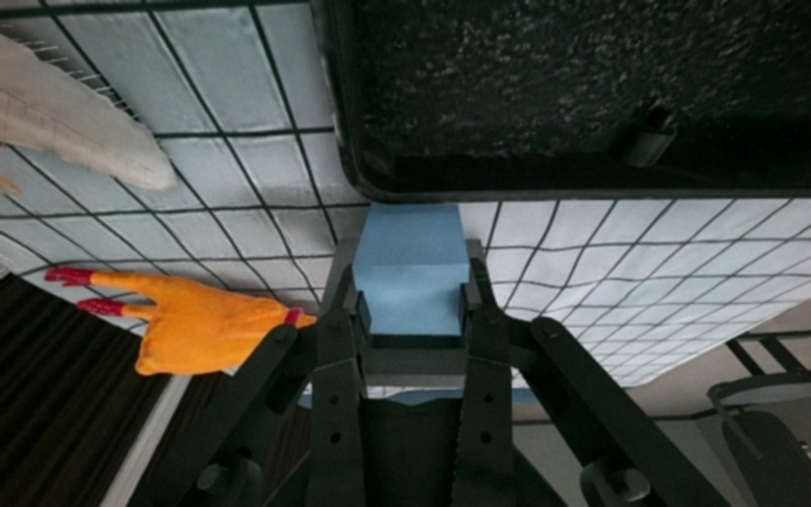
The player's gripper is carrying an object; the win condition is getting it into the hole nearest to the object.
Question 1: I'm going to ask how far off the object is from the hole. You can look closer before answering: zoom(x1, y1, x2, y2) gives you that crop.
zoom(330, 160, 560, 390)
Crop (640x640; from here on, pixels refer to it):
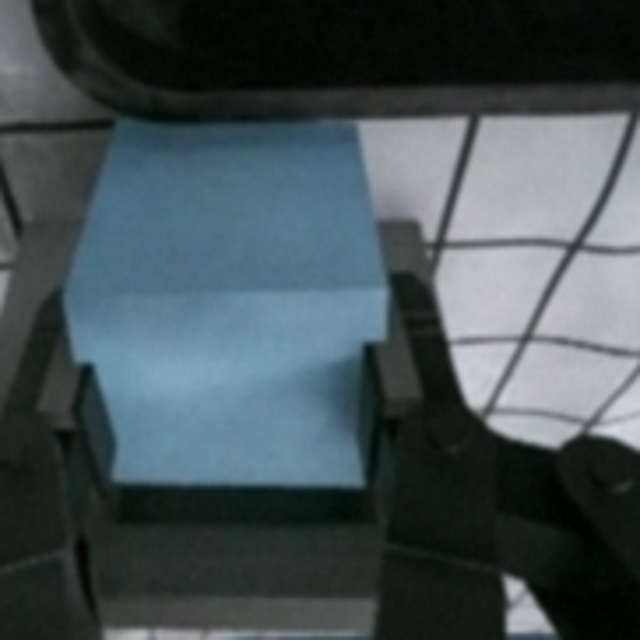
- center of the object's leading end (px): (238, 377)
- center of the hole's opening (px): (240, 403)
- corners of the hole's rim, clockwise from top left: (131, 305), (349, 306), (377, 527), (104, 523)
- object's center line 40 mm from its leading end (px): (231, 225)
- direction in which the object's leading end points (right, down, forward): [0.06, 0.76, 0.65]
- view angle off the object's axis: 40°
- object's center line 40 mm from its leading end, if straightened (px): (239, 248)
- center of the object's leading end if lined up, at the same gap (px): (240, 388)
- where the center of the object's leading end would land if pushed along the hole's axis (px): (238, 392)
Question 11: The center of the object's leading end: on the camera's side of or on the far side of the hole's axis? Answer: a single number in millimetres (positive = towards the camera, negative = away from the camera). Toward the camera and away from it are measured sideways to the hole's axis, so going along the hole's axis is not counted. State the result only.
-2.7
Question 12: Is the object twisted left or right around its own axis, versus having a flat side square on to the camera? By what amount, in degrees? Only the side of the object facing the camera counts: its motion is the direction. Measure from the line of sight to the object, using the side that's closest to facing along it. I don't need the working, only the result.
left, 4°
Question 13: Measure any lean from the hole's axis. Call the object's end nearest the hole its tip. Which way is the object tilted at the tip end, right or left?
Right
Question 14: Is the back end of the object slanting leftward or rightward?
It slants leftward.
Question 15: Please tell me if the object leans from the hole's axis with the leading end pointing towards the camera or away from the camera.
towards
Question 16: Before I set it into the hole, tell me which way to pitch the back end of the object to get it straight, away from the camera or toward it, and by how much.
Toward the camera by 8°
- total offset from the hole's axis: 2.7 mm
